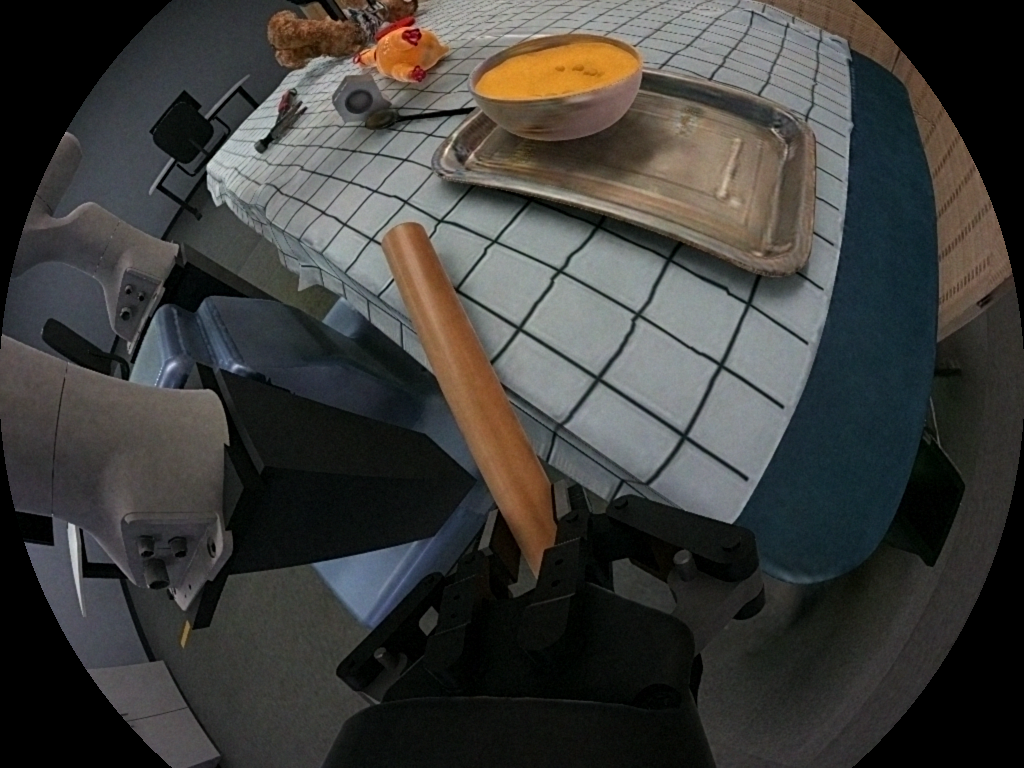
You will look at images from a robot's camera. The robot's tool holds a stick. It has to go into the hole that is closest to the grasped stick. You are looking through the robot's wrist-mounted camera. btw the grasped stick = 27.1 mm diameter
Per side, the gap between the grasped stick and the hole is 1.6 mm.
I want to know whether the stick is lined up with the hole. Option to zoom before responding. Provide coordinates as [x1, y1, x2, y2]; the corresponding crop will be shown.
[230, 10, 700, 480]
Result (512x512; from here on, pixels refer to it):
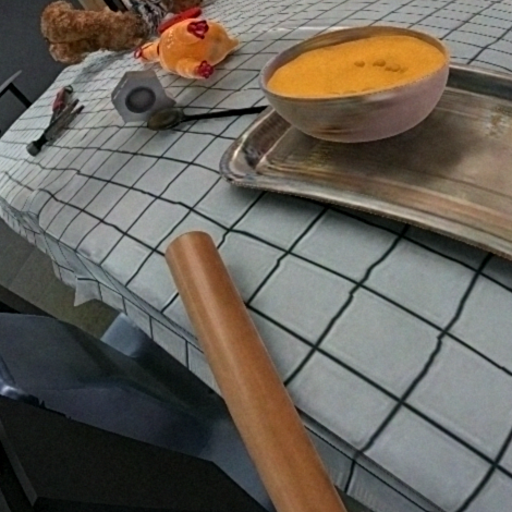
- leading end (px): [188, 247]
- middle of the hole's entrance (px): [140, 99]
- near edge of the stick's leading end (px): [183, 232]
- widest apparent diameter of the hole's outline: 31 px
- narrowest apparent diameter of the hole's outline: 26 px
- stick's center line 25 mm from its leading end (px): [203, 282]
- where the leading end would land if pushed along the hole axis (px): [144, 107]
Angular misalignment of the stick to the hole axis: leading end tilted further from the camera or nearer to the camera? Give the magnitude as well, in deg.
12° nearer
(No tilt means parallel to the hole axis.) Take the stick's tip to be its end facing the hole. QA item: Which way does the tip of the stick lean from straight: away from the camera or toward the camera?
The tip leans 12° toward the camera.
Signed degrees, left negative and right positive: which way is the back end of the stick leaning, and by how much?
+4°
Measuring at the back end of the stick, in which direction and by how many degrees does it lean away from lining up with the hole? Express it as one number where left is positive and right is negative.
-4°
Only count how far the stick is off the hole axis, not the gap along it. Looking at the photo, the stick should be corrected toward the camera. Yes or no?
Yes
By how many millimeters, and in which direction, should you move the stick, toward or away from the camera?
10 mm toward the camera
